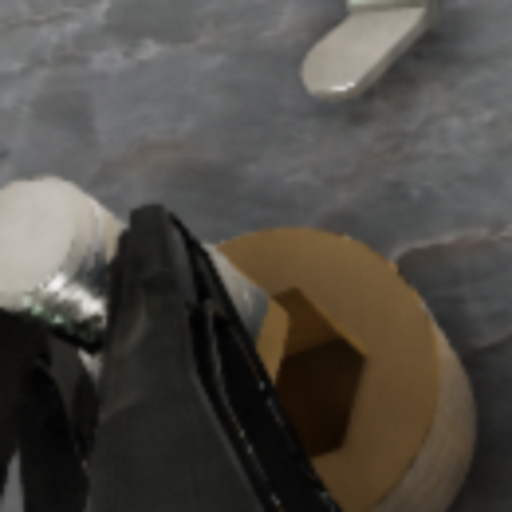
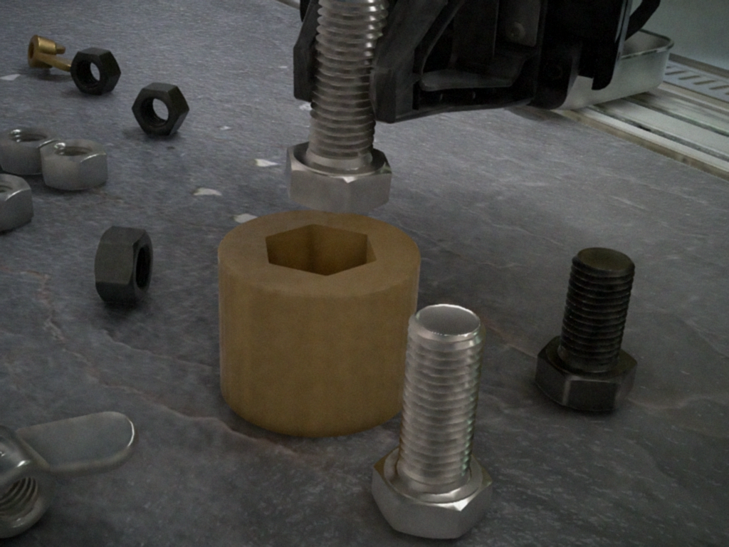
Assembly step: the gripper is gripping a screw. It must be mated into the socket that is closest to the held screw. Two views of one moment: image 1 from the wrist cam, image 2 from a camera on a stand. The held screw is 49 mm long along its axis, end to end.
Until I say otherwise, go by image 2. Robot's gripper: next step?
Swing the screw's back end 3° left, pivoting on its leading end. Shift the screw 3 mm left and 4 mm away from the camera. Then slide it straight in.
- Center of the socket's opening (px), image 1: (271, 382)
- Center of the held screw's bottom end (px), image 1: (204, 351)
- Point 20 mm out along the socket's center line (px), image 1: (229, 348)
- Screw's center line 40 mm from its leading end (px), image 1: (63, 262)
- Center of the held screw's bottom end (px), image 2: (335, 194)
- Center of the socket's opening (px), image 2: (319, 248)
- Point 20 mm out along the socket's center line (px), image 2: (322, 175)
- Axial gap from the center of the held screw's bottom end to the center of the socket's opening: 17 mm
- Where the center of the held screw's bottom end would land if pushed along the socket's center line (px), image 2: (333, 255)
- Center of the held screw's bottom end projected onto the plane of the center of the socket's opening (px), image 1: (240, 379)
